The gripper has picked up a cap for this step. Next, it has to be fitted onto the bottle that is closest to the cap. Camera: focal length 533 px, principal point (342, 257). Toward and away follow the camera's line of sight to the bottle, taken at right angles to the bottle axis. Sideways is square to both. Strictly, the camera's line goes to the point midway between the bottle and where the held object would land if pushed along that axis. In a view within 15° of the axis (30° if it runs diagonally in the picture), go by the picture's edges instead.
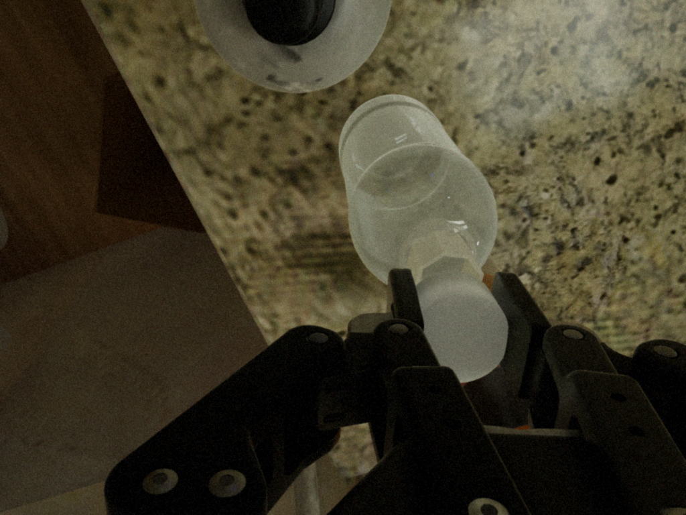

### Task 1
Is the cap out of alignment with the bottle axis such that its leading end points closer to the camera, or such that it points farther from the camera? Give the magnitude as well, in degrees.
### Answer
farther, 12.1 deg

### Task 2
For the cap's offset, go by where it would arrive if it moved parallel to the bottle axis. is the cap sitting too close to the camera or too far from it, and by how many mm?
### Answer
too far from the camera, 2.4 mm
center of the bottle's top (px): (448, 282)
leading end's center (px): (448, 314)
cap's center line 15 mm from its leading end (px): (458, 334)
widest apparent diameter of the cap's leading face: 93 px
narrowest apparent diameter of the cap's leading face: 84 px
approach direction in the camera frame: [-0.05, -0.48, 0.88]
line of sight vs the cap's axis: 25.3 deg
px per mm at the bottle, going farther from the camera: 2.5
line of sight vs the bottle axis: 34.4 deg
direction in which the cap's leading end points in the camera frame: [0.02, -0.30, 0.96]
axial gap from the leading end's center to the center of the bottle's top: 12.6 mm
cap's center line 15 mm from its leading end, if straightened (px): (460, 343)
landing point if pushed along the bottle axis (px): (440, 292)
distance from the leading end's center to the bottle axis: 4.4 mm
